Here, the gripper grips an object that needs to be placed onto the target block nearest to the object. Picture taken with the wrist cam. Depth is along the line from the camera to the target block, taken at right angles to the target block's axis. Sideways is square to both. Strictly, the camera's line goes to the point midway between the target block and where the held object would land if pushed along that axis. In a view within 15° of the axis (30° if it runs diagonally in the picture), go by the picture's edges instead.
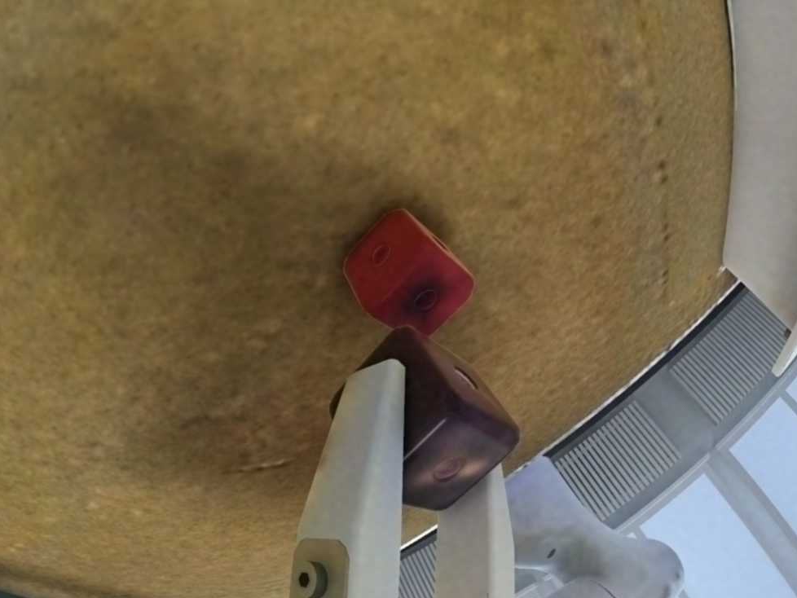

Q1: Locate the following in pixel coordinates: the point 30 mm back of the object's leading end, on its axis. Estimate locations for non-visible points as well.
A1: [439, 453]
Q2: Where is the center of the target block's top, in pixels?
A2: [427, 301]
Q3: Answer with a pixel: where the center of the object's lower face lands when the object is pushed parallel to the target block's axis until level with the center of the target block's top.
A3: [374, 333]
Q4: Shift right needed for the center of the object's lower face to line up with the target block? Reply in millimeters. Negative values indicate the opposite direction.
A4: 21.3
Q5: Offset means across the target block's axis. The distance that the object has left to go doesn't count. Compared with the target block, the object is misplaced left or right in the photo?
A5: Left
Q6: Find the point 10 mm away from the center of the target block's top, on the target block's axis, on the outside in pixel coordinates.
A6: [439, 319]
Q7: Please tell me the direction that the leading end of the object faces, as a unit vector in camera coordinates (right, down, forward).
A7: [-0.37, -0.52, 0.77]
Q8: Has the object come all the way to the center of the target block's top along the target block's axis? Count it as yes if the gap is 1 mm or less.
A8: no
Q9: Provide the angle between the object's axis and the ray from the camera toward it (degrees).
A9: 46 degrees
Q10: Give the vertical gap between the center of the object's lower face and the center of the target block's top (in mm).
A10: 23.5 mm
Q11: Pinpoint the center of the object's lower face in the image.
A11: [400, 382]
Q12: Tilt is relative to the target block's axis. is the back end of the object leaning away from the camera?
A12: no
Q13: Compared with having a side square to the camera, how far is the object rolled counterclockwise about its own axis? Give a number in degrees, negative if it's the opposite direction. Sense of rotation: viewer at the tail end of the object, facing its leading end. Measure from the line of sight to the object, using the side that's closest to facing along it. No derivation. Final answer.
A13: 25
